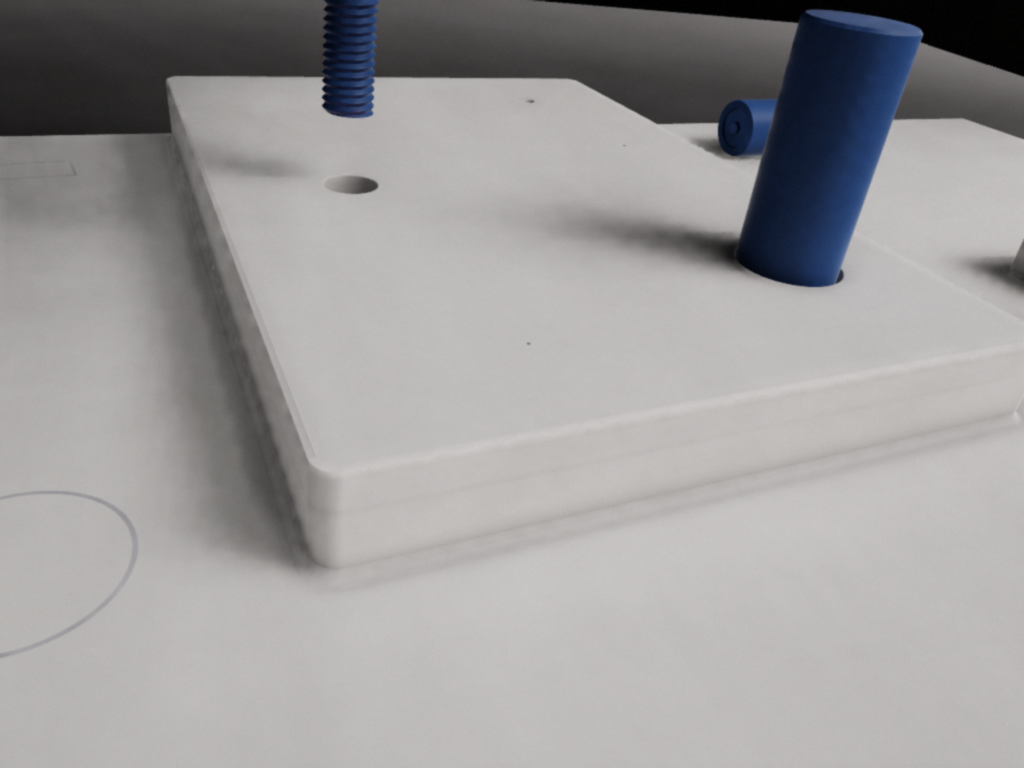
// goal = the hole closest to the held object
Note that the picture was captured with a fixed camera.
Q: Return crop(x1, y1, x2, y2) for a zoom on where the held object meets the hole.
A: crop(200, 0, 490, 290)
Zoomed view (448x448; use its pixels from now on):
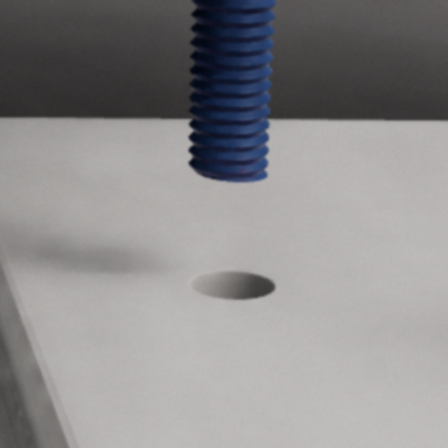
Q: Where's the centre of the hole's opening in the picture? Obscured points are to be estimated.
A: [232, 283]
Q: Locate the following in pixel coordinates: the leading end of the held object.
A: [228, 172]
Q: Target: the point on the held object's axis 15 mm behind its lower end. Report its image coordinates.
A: [232, 17]
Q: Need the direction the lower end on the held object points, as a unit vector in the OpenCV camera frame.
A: [-0.13, 0.84, 0.52]
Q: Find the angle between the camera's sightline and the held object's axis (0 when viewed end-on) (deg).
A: 75 degrees
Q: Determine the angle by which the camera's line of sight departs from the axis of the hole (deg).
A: 71 degrees
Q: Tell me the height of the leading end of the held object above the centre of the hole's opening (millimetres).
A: 12.0 mm
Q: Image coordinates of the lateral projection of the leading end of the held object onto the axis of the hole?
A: [232, 173]
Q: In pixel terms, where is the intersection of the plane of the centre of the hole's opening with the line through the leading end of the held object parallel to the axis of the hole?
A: [228, 282]
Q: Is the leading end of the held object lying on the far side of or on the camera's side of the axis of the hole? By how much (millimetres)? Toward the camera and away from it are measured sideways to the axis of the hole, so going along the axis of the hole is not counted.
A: Far side, 0.3 mm
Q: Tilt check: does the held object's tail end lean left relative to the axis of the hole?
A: No
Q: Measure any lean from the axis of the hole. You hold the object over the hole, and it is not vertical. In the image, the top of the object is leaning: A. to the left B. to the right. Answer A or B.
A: B
